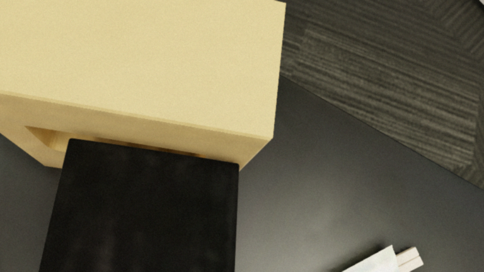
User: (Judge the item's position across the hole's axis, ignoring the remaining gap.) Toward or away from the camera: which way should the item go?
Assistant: Away from the camera
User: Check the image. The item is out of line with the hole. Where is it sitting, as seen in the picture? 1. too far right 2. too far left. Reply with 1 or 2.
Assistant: 1
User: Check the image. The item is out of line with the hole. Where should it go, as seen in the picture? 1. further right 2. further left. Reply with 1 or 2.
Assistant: 2
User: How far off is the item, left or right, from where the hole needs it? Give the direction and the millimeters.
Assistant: 11.5 mm right
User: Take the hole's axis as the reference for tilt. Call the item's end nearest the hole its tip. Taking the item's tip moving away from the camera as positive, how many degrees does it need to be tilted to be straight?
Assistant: -7°
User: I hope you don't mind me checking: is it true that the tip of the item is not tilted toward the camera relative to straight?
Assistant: Yes
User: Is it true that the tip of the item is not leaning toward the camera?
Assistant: Yes
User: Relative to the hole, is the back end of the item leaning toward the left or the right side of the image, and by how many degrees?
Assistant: Toward the right side, 2 degrees
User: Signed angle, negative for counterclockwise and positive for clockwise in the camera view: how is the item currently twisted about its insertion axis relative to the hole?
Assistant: 5°
